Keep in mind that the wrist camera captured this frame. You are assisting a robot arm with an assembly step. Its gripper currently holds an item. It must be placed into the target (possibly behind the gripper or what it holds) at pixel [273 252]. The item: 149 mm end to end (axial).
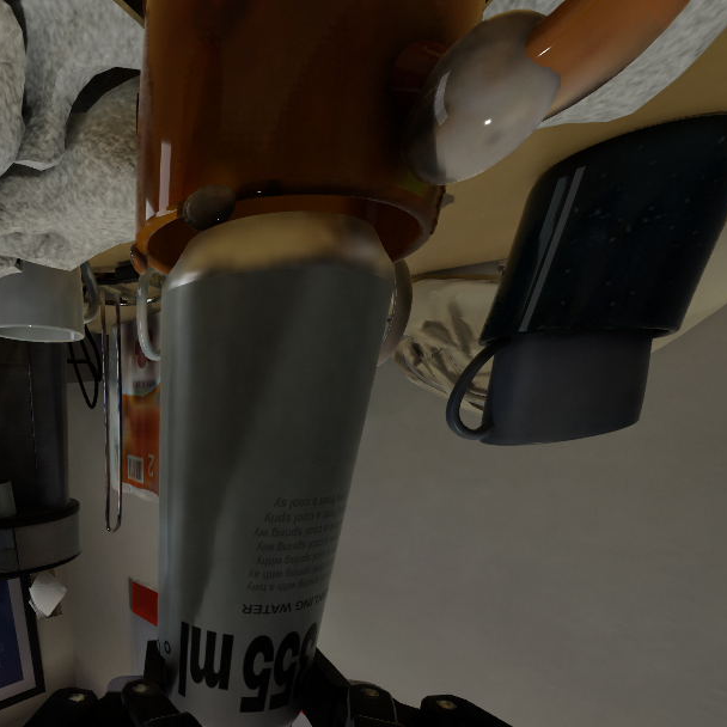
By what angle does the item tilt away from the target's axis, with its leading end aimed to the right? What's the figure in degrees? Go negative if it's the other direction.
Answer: -1
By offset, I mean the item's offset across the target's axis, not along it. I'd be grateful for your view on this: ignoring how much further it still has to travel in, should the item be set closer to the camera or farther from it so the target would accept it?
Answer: farther
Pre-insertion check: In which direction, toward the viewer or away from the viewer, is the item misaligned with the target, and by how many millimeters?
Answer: Toward the viewer, 31 mm
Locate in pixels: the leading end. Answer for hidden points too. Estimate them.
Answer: [276, 245]
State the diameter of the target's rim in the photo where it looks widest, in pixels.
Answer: 272 px
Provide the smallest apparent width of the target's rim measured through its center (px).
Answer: 89 px
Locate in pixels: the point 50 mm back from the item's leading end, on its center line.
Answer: [253, 455]
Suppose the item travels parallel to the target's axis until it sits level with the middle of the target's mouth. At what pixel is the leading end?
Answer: [280, 209]
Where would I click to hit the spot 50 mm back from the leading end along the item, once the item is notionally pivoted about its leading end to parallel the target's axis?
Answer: [251, 455]
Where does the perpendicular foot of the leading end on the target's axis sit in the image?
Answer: [270, 279]
